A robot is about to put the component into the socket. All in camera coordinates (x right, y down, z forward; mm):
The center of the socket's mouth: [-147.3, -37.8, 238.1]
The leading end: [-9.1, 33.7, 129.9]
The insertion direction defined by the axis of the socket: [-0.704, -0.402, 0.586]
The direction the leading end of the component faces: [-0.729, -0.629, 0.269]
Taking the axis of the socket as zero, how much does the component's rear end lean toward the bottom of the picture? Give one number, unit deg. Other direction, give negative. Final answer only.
21.5
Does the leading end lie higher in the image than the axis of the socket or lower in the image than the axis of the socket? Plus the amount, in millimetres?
2 mm higher
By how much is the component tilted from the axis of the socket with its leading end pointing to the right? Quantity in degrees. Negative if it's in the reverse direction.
-6.4
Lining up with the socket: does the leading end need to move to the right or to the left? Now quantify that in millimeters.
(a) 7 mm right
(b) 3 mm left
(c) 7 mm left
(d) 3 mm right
c
